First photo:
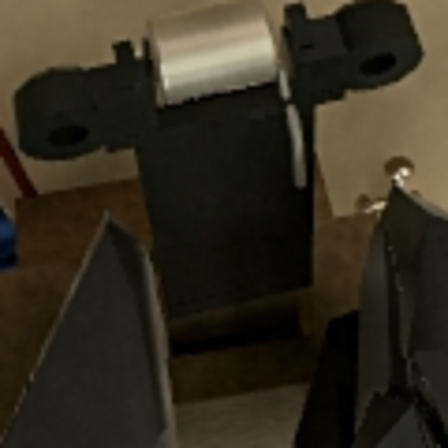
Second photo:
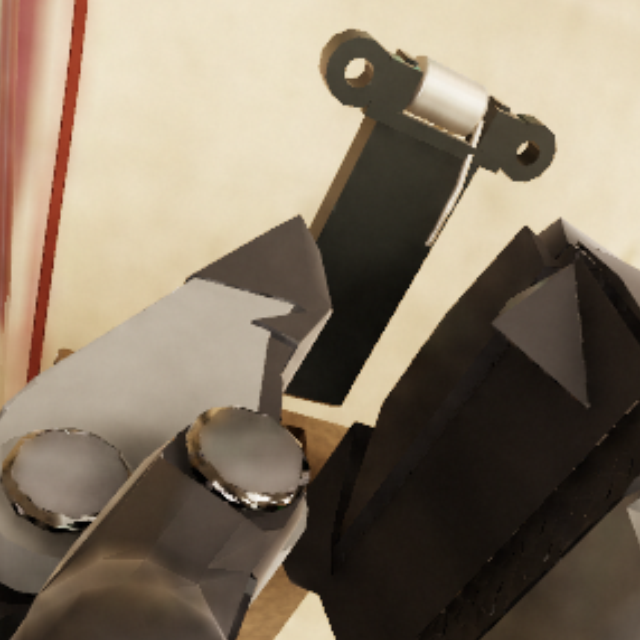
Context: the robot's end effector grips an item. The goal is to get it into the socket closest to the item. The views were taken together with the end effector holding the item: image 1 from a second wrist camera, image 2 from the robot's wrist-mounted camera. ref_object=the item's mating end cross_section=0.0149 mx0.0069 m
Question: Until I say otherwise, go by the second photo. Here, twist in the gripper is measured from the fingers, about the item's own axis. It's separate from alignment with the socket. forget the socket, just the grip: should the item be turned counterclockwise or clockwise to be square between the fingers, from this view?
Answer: clockwise
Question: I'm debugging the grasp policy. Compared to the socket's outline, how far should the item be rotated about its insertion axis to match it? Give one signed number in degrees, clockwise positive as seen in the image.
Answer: 4.6°
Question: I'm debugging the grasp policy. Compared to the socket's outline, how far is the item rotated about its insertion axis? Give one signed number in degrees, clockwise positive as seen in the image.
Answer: -4.6°
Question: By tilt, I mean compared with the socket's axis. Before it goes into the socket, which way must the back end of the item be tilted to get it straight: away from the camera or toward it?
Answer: The back end must be tilted 5.1° toward the camera.
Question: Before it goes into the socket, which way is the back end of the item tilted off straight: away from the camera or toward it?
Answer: The back end is tilted 5.1° away from the camera.
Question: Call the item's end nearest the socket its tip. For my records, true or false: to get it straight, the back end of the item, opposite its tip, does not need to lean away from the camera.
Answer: True
